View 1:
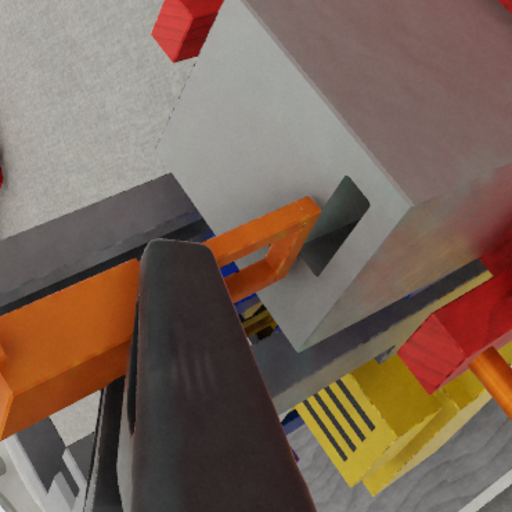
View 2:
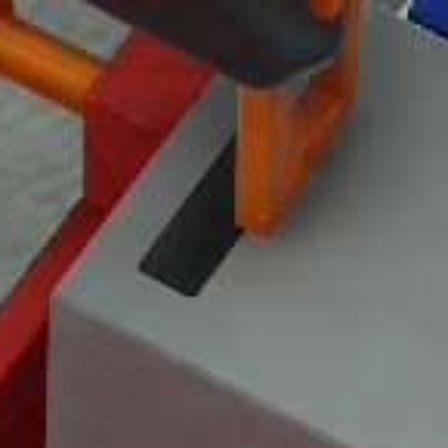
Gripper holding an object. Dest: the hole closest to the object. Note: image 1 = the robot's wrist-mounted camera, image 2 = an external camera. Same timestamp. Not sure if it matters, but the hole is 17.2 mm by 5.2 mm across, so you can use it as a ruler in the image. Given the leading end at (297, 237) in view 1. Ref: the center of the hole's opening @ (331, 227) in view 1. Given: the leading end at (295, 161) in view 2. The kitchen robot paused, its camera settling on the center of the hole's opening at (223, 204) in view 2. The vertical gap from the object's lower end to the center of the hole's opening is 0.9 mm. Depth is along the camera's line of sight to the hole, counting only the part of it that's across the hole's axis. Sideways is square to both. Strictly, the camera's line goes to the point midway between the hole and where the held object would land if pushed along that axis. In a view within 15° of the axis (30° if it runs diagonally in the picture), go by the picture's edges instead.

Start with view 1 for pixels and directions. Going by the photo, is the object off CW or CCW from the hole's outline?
It's off 4.2° CCW.

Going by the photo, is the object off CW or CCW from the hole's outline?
It's off 4.2° CCW.

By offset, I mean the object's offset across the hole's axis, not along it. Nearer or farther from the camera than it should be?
farther

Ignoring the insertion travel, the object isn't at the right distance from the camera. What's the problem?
It's too far from the camera.

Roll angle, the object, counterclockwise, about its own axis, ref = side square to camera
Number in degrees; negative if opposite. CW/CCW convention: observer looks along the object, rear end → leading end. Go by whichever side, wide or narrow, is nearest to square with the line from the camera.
24.0

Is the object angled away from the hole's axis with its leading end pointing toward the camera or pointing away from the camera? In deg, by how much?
away, 0.3°
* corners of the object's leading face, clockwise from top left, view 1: (309, 193), (323, 210), (286, 277), (272, 262)
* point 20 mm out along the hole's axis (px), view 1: (214, 278)
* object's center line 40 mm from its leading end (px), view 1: (44, 357)
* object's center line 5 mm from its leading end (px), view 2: (297, 121)
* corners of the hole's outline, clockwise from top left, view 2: (252, 109), (311, 139), (193, 300), (134, 269)
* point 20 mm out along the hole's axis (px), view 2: (234, 47)
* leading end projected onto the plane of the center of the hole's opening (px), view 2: (294, 168)
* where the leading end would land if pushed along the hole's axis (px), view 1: (302, 235)

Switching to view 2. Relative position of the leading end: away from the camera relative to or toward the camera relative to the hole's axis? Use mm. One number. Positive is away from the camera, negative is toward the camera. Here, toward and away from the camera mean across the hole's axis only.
3.8
